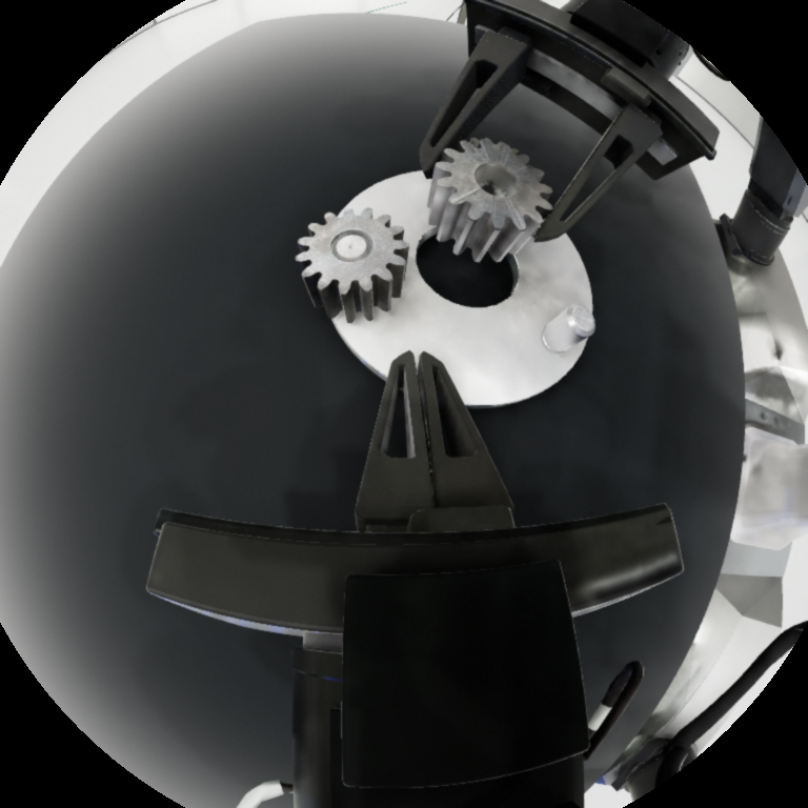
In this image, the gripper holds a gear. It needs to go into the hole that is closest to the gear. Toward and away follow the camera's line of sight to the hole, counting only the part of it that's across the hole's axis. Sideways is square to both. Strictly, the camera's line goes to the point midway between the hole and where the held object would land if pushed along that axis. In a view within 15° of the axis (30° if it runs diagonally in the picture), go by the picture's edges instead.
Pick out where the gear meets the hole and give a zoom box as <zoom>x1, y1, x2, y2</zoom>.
<zoom>340, 160, 590, 410</zoom>
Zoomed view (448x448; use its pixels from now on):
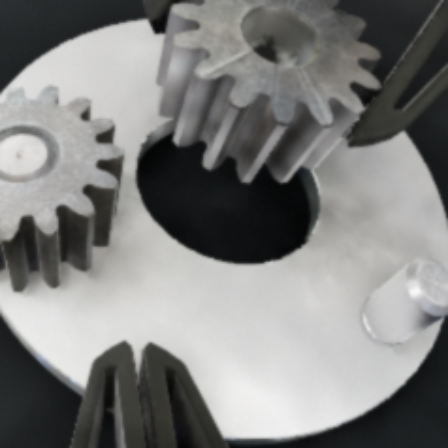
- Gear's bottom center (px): (247, 103)
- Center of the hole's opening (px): (231, 180)
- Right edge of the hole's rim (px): (318, 220)
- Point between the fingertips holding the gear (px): (251, 81)
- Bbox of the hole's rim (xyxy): [135, 110, 320, 263]
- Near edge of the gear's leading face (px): (216, 174)
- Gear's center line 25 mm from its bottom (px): (279, 39)
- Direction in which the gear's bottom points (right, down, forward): [-0.04, -0.02, 1.00]
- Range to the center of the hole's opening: 15.3 cm
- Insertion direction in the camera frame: [-0.07, 0.16, 0.98]
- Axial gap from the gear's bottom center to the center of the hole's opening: 26.0 mm
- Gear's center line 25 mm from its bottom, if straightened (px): (279, 23)
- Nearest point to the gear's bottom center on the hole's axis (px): (259, 117)
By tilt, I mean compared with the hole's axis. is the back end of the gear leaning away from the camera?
no
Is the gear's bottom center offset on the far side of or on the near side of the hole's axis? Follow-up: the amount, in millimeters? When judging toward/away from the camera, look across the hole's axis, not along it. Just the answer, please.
Far side, 2.9 mm
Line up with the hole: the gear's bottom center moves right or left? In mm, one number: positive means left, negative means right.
-3.6
